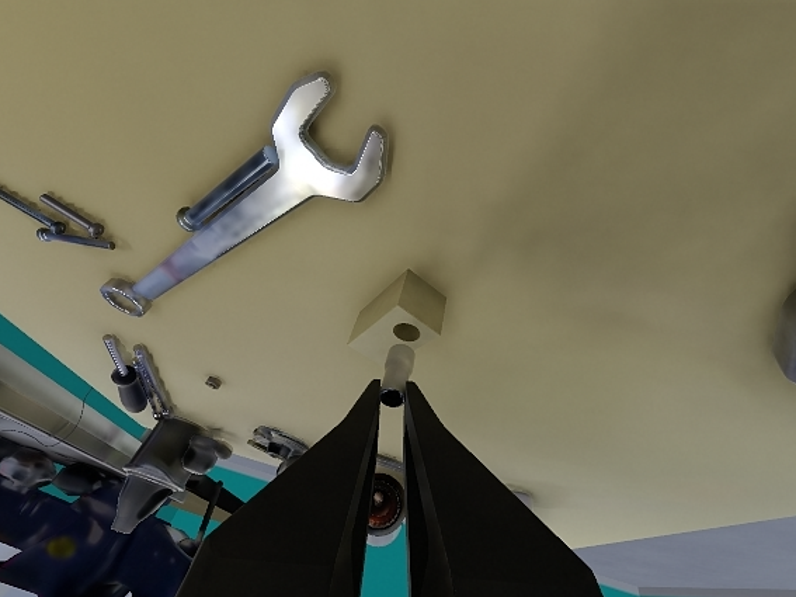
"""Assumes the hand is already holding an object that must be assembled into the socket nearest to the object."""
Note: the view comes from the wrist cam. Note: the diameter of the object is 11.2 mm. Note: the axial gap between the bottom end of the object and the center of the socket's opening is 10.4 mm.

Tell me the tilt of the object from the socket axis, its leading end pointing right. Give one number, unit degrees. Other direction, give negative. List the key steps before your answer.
Leading end at (401, 354)
20 mm back along its center line: (393, 388)
If it were straight, that would be at (391, 397)
The difference has a component of 0.8 px right
At about 2.75 px/mm, that's 0.8 / 2.75 = 0.3 mm
Its tail end leans asin(0.3 / 20) = 1° that way, so its leading end points left
Answer: -1
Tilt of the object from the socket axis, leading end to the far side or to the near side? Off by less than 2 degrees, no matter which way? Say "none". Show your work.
If it were straight, the object would be seen about 54° from end-on
It's seen about 39° from end-on
Its tail end leans 54 - 39 = 15° to the near side, so its leading end points to the far side
Answer: far side
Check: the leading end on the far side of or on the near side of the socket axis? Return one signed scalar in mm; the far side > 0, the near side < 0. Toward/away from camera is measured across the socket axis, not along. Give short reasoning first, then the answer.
Leading end at (401, 354), socket at (406, 332)
Gap along the axis ≈ 10.4 mm
Pushed straight in, it lands at (406, 335)
Its miss has a component of 2.7 px to the far side
Scale that way ≈ 1.49 px/mm
Offset = 2.7 / 1.49 = 1.8 mm
Answer: 1.8
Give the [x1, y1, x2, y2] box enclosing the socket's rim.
[393, 323, 420, 341]
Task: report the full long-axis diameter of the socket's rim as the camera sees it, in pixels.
28 px
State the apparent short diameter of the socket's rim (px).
18 px
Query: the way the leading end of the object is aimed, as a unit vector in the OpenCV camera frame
[0.20, -0.57, 0.80]
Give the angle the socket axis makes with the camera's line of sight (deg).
50 degrees
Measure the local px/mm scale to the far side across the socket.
1.5
